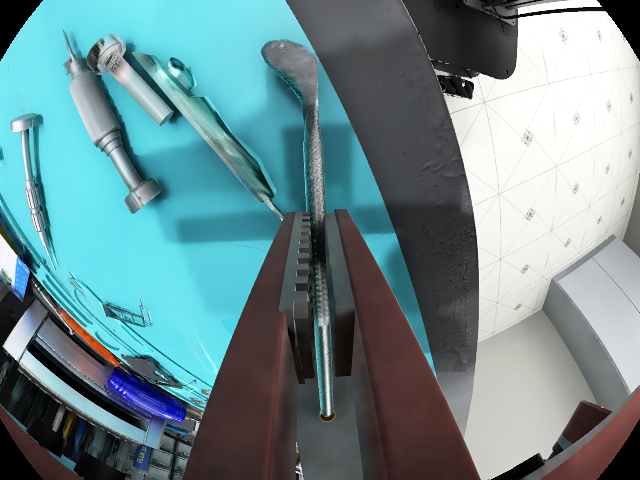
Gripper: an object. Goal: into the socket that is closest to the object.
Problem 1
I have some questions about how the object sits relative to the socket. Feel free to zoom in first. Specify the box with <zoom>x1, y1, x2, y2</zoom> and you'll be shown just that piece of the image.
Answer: <zoom>280, 350, 380, 450</zoom>
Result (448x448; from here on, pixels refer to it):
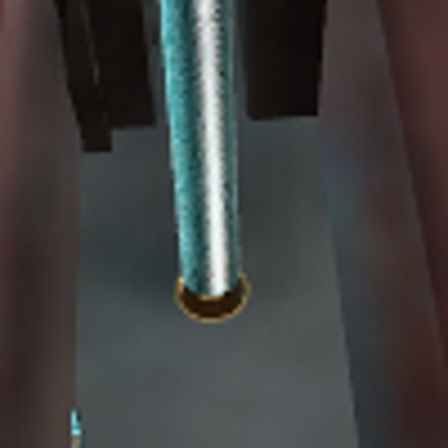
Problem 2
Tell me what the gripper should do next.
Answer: Swing the object's tail end 2 degrees right and 21 degrees toward the camera, pivoting on its leading end. Shift the object 1 mm toward the camera. Then slide it straight in.
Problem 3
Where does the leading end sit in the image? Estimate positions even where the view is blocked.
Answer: (211, 278)
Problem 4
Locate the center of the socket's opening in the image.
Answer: (211, 289)
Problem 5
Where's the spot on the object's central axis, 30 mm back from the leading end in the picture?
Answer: (198, 43)
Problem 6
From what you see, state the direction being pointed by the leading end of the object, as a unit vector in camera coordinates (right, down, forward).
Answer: [0.05, 0.98, 0.21]
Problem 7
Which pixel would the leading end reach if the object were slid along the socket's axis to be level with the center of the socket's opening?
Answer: (211, 282)
